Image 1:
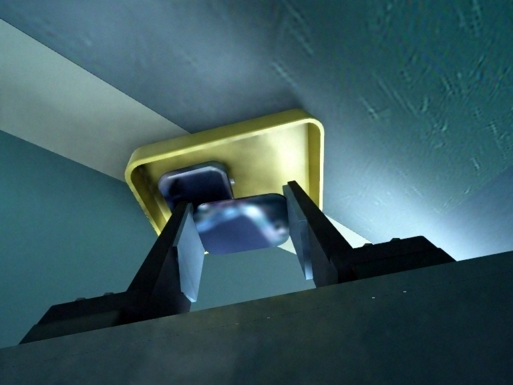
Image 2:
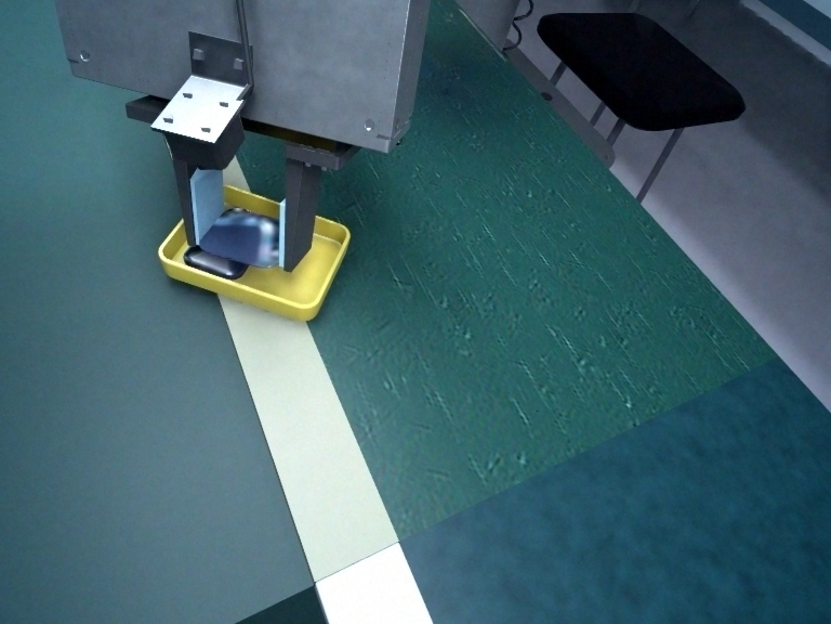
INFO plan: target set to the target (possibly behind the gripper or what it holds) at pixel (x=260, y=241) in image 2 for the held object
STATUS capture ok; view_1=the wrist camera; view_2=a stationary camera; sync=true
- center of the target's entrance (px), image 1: (239, 198)
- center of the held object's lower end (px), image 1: (243, 224)
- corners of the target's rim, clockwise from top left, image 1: (123, 168), (320, 118), (319, 218), (176, 260)
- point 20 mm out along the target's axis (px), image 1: (247, 224)
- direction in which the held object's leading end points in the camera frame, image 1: [-0.11, -0.62, 0.77]
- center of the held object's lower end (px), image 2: (250, 238)
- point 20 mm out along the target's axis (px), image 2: (259, 217)
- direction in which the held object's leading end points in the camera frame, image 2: [-0.09, 0.62, 0.78]
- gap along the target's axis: 11 mm
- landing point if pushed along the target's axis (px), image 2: (251, 251)
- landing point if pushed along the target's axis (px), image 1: (239, 211)

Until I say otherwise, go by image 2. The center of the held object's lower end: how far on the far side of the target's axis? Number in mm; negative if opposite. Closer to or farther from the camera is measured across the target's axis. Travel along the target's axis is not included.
-7

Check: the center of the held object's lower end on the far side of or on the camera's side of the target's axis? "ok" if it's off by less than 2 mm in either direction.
camera's side

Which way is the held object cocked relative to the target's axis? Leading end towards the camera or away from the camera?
towards

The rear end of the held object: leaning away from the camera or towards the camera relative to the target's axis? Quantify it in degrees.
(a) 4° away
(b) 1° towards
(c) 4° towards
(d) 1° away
a

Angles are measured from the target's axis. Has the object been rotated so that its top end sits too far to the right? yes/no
no

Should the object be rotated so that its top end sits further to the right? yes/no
yes

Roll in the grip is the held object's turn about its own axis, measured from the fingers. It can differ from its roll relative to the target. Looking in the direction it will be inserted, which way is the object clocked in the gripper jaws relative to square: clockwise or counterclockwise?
Clockwise

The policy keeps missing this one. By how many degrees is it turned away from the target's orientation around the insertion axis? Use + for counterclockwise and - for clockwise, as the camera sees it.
-2°

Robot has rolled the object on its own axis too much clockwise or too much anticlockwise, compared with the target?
clockwise
